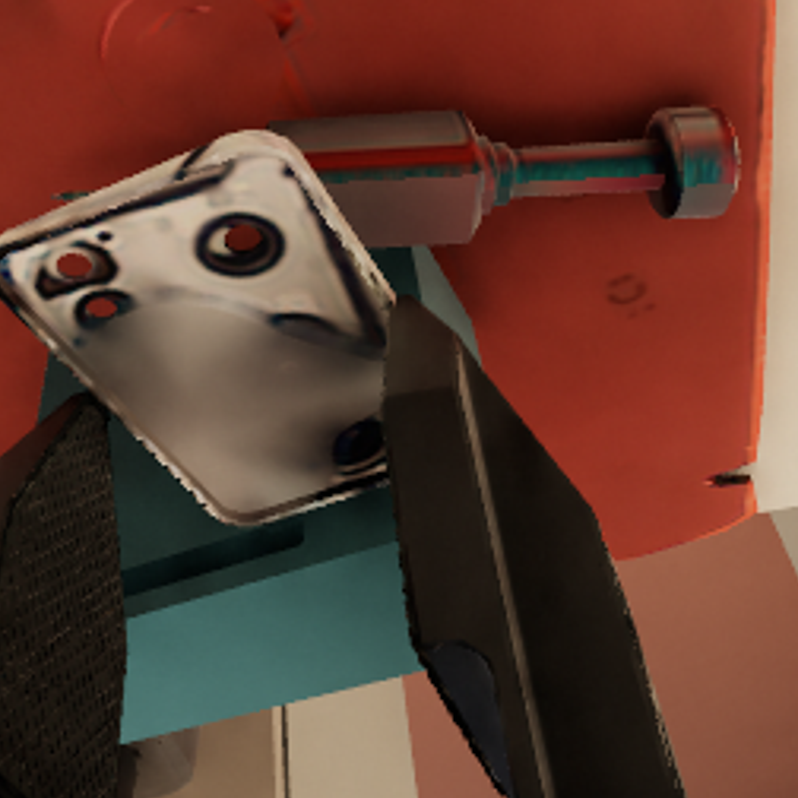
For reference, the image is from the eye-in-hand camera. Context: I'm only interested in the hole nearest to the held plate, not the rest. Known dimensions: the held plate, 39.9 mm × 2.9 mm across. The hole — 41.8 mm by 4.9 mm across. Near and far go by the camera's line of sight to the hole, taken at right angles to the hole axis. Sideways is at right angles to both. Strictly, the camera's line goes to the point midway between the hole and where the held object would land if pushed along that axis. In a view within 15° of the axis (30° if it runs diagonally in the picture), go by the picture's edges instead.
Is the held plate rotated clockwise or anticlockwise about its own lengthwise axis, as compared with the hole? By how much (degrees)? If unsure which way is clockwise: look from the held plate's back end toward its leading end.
anticlockwise, 1°
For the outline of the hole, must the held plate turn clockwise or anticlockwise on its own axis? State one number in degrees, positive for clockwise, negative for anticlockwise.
1
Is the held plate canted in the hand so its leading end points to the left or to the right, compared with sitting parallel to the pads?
right
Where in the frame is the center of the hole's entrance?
(177, 567)
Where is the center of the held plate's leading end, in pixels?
(355, 487)
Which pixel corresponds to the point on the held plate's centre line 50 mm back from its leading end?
(175, 263)
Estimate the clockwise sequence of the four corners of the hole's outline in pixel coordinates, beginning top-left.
(64, 588), (302, 514), (304, 544), (60, 617)
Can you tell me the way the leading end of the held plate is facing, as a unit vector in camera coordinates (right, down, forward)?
[0.49, 0.66, 0.57]
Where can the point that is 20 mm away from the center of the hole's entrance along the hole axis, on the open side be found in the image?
(103, 496)
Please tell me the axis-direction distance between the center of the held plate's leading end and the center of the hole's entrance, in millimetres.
1.7 mm
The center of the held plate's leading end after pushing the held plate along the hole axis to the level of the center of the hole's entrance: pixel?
(360, 494)
